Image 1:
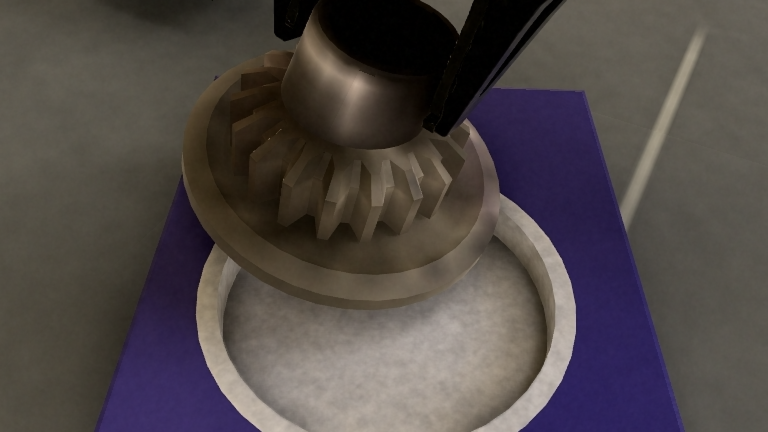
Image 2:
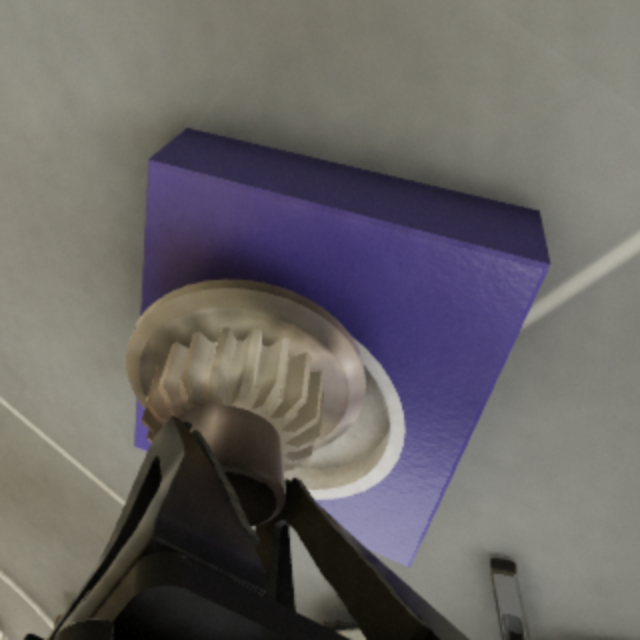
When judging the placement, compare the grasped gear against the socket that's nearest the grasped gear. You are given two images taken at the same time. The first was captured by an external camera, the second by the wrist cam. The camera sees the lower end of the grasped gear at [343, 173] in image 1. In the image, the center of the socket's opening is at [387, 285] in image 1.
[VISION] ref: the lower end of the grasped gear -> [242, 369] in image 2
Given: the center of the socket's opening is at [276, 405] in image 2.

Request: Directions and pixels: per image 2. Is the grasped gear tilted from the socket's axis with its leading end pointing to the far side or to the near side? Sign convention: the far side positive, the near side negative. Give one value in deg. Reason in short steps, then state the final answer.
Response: If it were straight, the grasped gear would be seen about 46° from end-on
It's seen about 49° from end-on
Its rear end leans 49 - 46 = 3° to the far side, so its leading end points to the near side
Answer: -3
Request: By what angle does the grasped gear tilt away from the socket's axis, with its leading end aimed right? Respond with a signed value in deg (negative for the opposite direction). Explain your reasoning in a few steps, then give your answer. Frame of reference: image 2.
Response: Leading end at [242, 369]
30 mm back along its center line: [232, 447]
If it were straight, that would be at [210, 435]
The difference has a component of 25.1 px right
At about 3.48 px/mm, that's 25.1 / 3.48 = 7.2 mm
Its rear end leans asin(7.2 / 30) = 14° that way, so its leading end points left
Answer: -14
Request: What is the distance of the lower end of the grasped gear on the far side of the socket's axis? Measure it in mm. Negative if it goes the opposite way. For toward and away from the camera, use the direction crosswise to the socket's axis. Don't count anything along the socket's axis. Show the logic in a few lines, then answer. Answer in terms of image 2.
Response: Image 2: leading end at [242, 369], socket at [276, 405]
Image 1: leading end at [343, 173], socket at [387, 285]
Let g be the gap along the axis, d the offset away from image 2's camera, and s the offset to the right in image 2
s ≈ -15.5 mm
In image 2 it looks -6.2 mm out along the axis: 0.73 g + 0.68 d + 0.03 s = -6.2
In image 1 it looks 27.4 mm out along the axis: 0.64 g - 0.76 d - 0.1 s = 27.4
Solving: g = 13.4 mm, d = -22.8 mm
Answer: -22.8
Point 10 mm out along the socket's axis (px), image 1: [388, 257]
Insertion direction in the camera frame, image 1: [-0.03, 0.71, 0.70]
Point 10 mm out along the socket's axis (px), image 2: [268, 425]
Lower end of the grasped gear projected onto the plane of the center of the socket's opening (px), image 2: [254, 344]
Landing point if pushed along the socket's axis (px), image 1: [344, 211]
